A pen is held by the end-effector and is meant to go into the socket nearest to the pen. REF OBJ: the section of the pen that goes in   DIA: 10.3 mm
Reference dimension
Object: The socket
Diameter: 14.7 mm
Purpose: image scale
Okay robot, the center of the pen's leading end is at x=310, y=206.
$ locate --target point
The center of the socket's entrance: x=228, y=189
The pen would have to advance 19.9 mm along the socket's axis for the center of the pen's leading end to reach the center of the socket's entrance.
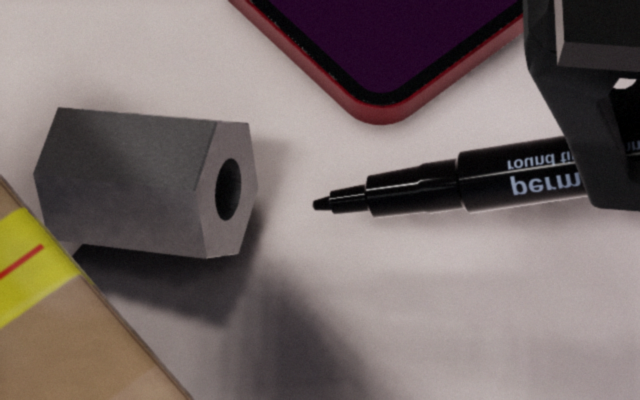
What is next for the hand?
Swing the pen's rear end 14° down in the image and 4° toward the camera, pivoting on its leading end. Move the pen 0.18 cm up in the image and 0.31 cm toward the camera. Then push it straight in.
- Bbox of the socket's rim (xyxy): [215, 158, 241, 220]
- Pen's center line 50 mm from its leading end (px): x=522, y=173
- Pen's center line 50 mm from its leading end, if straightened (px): x=520, y=228
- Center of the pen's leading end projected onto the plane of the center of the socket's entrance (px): x=232, y=197
